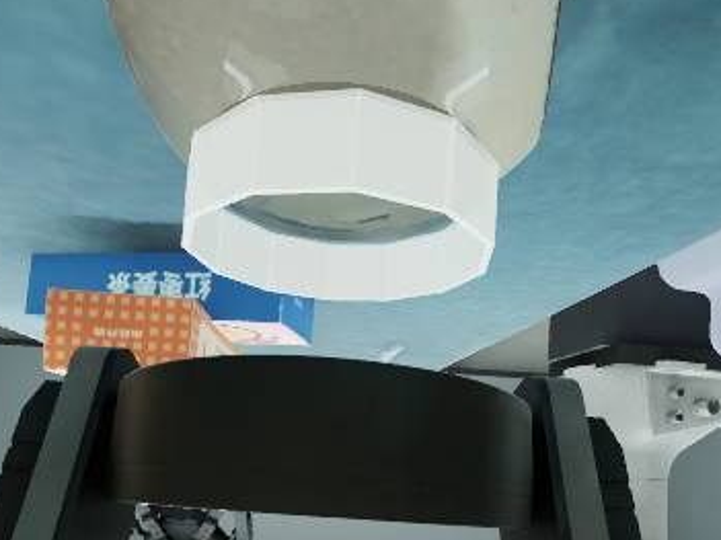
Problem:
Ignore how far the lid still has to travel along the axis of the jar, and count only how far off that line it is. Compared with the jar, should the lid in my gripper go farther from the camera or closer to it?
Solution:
It should go farther from the camera.

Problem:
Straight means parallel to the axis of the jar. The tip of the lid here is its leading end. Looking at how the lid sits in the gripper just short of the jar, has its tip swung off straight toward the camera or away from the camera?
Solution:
Its tip has swung 8° away from the camera.
